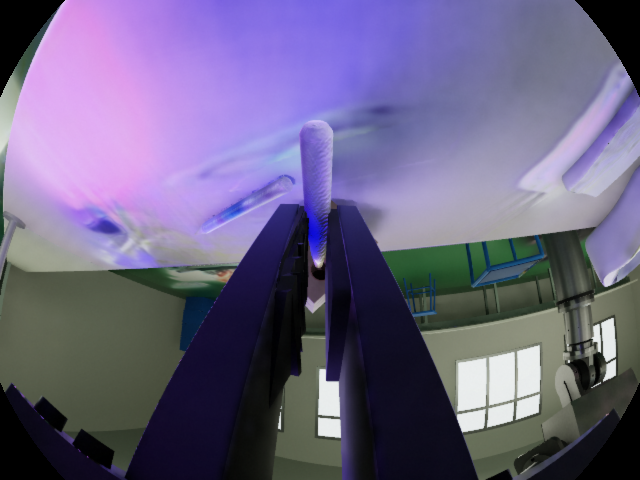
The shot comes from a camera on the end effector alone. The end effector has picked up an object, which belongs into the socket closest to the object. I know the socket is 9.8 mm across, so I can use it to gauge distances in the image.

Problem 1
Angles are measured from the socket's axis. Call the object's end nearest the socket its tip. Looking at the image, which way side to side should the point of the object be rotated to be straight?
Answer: Left

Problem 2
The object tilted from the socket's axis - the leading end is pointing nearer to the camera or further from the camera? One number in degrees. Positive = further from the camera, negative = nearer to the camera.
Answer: -11.4

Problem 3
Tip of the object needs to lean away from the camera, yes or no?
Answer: Yes
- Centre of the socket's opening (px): [321, 269]
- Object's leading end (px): [318, 265]
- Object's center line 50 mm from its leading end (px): [317, 169]
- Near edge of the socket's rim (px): [320, 280]
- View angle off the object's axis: 30.4 deg
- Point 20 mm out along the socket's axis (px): [324, 254]
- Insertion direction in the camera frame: [-0.05, 0.41, 0.91]
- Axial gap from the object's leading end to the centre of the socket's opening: 0.0088 m
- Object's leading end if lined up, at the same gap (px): [322, 263]
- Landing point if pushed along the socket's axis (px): [317, 271]
